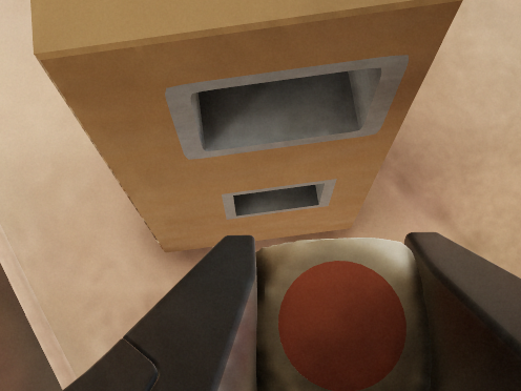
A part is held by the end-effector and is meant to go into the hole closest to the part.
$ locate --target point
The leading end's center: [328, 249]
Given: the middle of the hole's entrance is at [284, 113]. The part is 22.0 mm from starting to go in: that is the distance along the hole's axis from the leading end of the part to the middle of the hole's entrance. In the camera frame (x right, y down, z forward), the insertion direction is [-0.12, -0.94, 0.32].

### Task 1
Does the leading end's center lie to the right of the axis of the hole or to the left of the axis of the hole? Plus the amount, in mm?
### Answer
Right, 3.0 mm

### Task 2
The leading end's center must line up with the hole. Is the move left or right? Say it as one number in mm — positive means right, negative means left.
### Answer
-3.0

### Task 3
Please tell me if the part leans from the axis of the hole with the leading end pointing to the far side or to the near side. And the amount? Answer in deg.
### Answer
Near side, 1.1°

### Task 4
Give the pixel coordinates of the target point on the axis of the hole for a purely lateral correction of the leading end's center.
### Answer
[307, 258]

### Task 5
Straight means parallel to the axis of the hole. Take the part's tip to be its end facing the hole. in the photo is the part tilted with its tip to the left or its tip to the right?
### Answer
right

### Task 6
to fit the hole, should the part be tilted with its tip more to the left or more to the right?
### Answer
left

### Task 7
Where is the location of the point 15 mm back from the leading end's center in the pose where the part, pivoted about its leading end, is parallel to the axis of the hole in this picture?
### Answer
[347, 364]

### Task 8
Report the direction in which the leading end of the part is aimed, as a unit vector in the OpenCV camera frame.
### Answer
[-0.03, -0.96, 0.29]

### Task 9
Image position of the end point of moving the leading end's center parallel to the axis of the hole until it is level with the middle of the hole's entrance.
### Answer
[302, 98]

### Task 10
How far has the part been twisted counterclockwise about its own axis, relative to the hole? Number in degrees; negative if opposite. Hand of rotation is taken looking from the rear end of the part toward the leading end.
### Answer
-0.1

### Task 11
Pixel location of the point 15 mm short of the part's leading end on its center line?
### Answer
[336, 365]

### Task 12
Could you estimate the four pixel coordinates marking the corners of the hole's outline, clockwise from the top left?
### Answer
[188, 93], [384, 65], [361, 130], [203, 152]

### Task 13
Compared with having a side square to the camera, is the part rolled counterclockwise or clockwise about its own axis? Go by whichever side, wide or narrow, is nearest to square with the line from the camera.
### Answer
Clockwise

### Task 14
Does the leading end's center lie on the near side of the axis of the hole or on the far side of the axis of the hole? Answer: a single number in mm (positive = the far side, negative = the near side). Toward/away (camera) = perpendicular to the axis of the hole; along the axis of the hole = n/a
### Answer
-5.2

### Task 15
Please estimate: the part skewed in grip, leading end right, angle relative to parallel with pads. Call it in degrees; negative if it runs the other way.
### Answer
-1.2

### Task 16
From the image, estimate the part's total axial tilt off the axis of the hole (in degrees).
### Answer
5.5°
